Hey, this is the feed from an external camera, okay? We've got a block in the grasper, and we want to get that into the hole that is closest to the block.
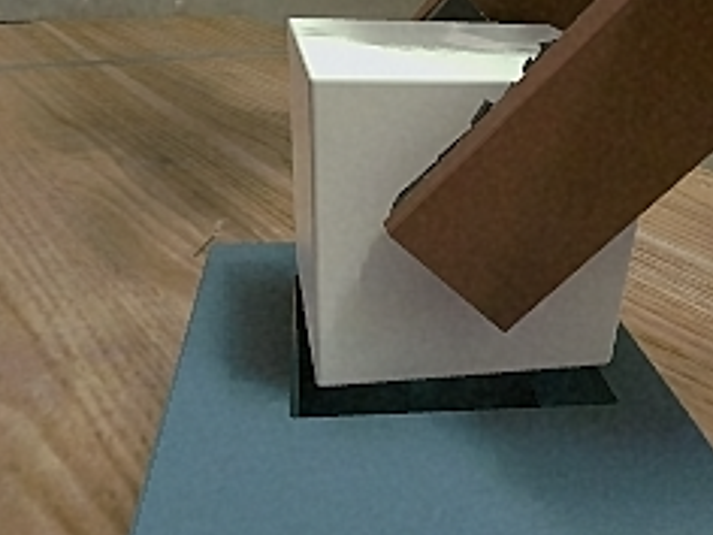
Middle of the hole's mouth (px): [436, 331]
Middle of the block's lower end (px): [437, 307]
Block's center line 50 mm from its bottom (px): [454, 52]
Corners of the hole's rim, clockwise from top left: [294, 274], [538, 270], [620, 404], [288, 419]
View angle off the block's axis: 62 deg
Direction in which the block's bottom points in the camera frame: [-0.06, 0.87, 0.49]
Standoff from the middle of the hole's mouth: 3.3 mm
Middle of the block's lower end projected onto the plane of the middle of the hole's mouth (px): [437, 321]
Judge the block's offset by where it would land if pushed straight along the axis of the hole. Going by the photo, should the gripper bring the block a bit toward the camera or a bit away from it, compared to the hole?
A bit toward the camera, 4.3 mm.
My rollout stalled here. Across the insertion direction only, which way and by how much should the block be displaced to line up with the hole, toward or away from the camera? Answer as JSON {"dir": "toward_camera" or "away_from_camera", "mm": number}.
{"dir": "toward_camera", "mm": 4.3}
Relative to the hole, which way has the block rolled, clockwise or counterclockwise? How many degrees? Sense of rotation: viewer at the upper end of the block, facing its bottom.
Counterclockwise, 5 deg
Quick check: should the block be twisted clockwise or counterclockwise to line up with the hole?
clockwise
